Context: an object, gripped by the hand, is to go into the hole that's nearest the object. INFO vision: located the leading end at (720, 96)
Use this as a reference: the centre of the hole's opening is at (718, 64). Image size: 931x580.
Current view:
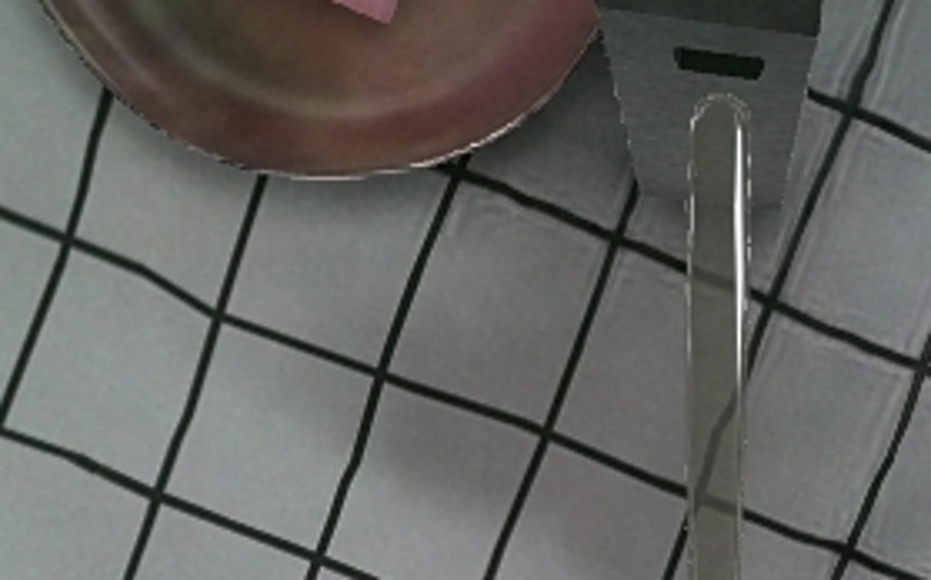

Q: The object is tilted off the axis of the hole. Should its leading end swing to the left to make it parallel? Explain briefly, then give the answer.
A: Leading end at (720, 96)
50 mm back along its center line: (715, 412)
If it were straight, that would be at (690, 410)
The difference has a component of 25.2 px to the right
At about 6.06 px/mm, that's 25.2 / 6.06 = 4.2 mm
Its tail end leans asin(4.2 / 50) = 5° that way, so its leading end points to the left
Final answer: no
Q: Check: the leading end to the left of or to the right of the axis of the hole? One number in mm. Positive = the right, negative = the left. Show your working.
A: Leading end at (720, 96), hole at (718, 64)
Gap along the axis ≈ 3.4 mm
Pushed straight in, it lands at (722, 74)
Its miss has a component of 4.7 px to the right
Scale that way ≈ 6.36 px/mm
Offset = 4.7 / 6.36 = 0.7 mm
Final answer: 0.7
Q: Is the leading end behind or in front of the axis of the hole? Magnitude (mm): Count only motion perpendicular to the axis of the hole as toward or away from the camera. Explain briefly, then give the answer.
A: Leading end at (720, 96), hole at (718, 64)
Gap along the axis ≈ 3.4 mm
Pushed straight in, it lands at (722, 74)
Its miss has a component of 9.1 px away from the viewer
Scale that way ≈ 3.01 px/mm
Offset = 9.1 / 3.01 = 3.0 mm
Final answer: behind, 3.0 mm
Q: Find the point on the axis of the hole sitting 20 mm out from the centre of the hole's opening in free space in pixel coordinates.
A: (706, 195)
